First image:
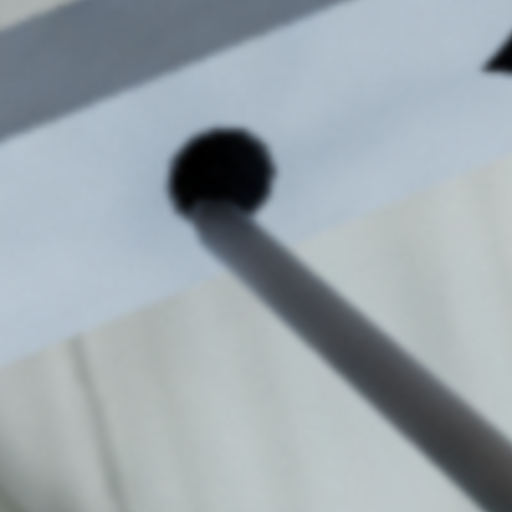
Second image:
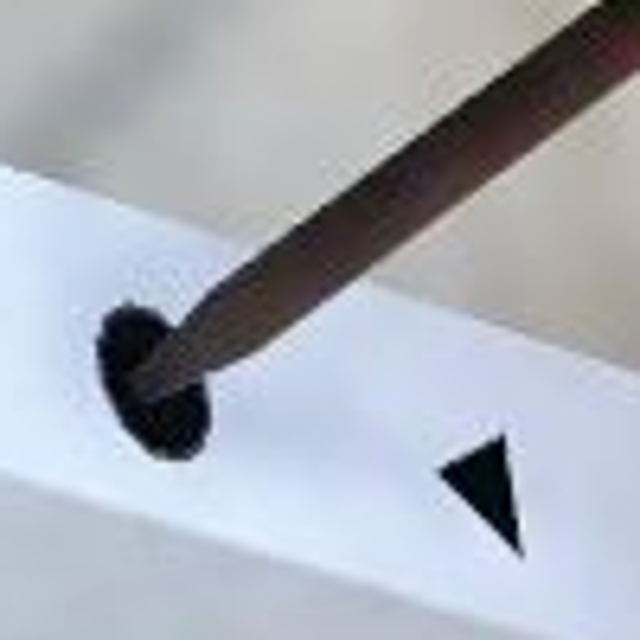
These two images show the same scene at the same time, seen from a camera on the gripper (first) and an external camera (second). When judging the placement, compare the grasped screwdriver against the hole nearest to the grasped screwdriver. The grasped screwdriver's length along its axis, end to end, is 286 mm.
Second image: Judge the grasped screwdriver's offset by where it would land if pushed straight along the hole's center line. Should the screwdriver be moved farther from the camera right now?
Yes
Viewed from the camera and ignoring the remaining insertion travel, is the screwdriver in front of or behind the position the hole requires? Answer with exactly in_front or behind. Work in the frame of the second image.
in_front
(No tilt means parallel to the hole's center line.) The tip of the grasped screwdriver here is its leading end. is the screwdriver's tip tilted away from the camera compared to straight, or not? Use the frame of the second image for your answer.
no
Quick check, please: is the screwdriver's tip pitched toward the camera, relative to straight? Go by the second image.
Yes
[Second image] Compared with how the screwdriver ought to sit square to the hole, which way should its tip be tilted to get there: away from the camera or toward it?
Away from the camera
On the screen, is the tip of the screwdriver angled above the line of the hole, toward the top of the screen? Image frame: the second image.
No
